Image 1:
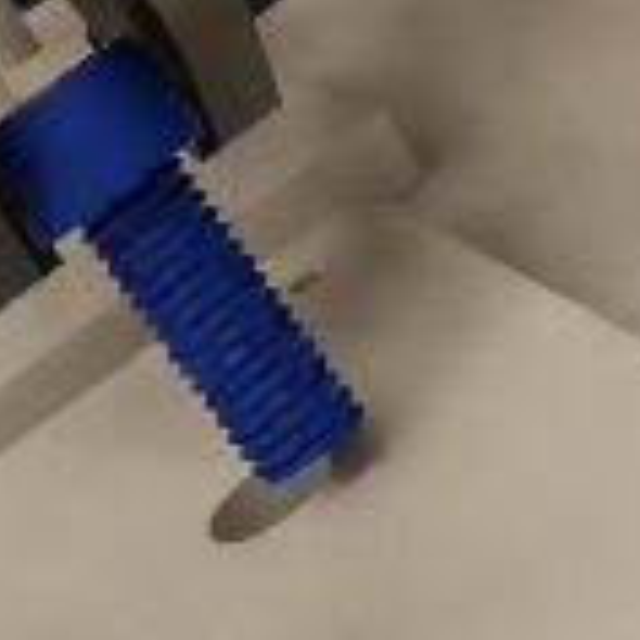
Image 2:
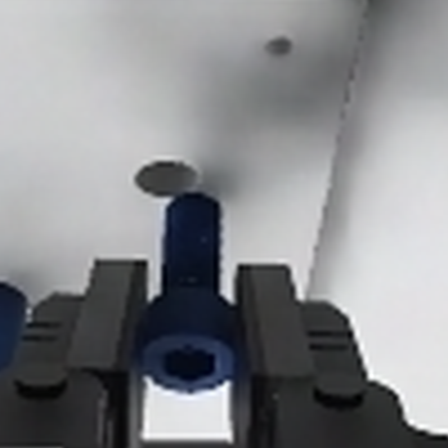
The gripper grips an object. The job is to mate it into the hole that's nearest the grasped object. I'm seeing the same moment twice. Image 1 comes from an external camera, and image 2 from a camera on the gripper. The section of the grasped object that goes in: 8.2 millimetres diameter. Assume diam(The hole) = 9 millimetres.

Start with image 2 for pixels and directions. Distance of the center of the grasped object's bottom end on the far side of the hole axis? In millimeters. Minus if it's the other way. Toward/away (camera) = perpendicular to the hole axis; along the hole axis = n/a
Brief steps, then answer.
Image 2: leading end at (193, 210), hole at (167, 180)
Image 1: leading end at (312, 447), hole at (268, 493)
Let g be the gap along the axis, d the offset away from image 2's camera, and s the offset to the right in image 2
s ≈ 3.8 mm
In image 2 it looks 4.3 mm out along the axis: 0.83 g + 0.56 d - 0.01 s = 4.3
In image 1 it looks 0.7 mm out along the axis: 0.92 g - 0.39 d + 0.02 s = 0.7
Solving: g = 2.4 mm, d = 4.1 mm
Final answer: +4.1

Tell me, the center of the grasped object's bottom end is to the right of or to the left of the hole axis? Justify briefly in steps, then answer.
Leading end at (193, 210), hole at (167, 180)
Gap along the axis ≈ 2.4 mm
Pushed straight in, it lands at (193, 196)
Its miss has a component of 26.1 px right
Scale that way ≈ 6.96 px/mm
Offset = 26.1 / 6.96 = 3.8 mm
Final answer: Right

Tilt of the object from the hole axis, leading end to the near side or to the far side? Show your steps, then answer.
If it were straight, the object would be seen about 57° from end-on
It's seen about 44° from end-on
Its back end leans 57 - 44 = 13° to the near side, so its leading end points to the far side
Final answer: Far side
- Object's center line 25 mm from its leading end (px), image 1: (80, 129)
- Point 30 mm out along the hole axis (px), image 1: (12, 121)
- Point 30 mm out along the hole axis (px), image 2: (163, 371)
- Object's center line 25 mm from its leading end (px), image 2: (189, 344)
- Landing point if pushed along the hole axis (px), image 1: (332, 477)

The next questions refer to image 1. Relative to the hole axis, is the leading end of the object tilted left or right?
Right

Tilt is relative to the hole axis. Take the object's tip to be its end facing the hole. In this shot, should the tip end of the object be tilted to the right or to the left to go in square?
It should be tilted to the left.
